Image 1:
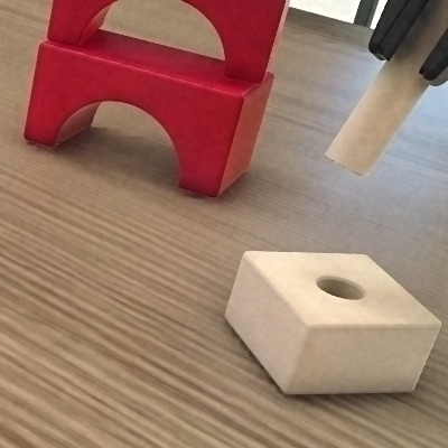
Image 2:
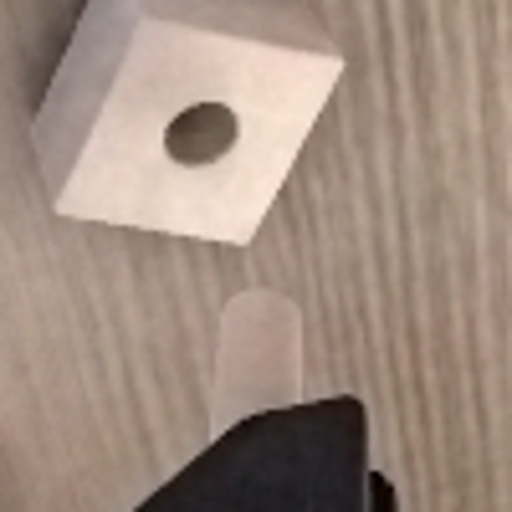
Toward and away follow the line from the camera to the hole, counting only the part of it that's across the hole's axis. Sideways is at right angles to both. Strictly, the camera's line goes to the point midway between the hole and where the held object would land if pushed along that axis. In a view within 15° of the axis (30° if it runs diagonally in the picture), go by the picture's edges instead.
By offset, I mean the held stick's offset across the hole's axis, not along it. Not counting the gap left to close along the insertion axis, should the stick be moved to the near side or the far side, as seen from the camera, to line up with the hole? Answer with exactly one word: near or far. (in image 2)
near

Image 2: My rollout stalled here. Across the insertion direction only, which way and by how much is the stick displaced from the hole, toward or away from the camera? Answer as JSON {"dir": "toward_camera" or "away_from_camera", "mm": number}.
{"dir": "away_from_camera", "mm": 7.4}

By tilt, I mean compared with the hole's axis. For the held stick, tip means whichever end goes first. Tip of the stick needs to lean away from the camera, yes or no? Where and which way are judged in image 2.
No

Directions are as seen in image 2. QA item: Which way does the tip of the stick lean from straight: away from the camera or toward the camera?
The tip leans 12° away from the camera.

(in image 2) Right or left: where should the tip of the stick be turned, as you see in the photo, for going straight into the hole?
left
